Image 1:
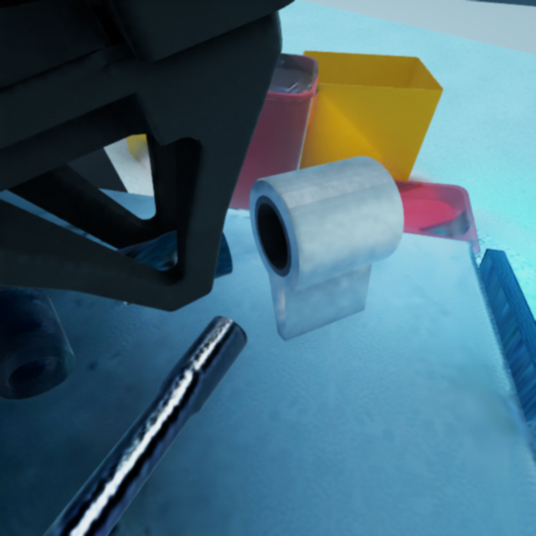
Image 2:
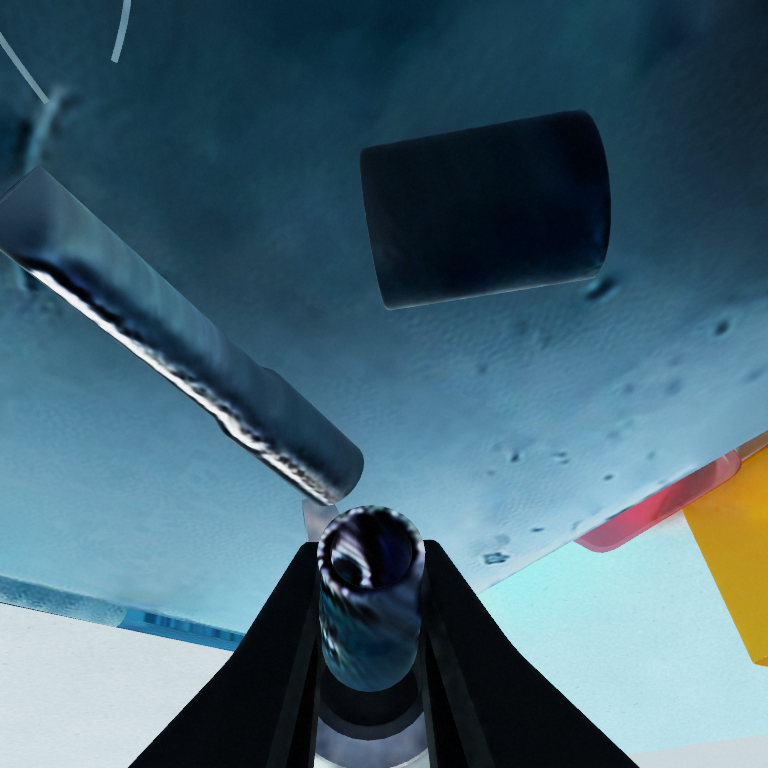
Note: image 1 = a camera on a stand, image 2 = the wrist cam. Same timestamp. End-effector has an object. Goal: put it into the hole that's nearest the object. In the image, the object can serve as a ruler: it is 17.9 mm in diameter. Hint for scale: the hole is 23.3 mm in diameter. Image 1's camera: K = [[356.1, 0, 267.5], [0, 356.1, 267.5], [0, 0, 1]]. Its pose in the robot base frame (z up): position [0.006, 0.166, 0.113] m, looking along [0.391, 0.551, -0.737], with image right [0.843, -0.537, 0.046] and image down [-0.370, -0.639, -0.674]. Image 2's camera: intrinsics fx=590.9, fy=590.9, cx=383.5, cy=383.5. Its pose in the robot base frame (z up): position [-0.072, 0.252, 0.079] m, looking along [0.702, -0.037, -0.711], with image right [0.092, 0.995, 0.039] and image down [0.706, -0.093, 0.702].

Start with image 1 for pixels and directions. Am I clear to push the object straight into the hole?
Yes. It's lined up and straight, so guide it straight in.
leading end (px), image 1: [222, 246]
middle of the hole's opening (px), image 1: [271, 236]
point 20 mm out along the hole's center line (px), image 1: [215, 253]
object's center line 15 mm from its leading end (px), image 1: [176, 261]
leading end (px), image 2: [370, 642]
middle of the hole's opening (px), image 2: [369, 664]
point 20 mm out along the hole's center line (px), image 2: [371, 624]
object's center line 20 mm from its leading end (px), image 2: [370, 589]
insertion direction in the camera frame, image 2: [-0.04, 0.71, 0.70]
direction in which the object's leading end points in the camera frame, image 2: [-0.02, 0.73, 0.68]
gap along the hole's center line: 18 mm
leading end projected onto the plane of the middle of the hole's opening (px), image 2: [368, 676]
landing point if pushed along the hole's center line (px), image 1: [272, 232]
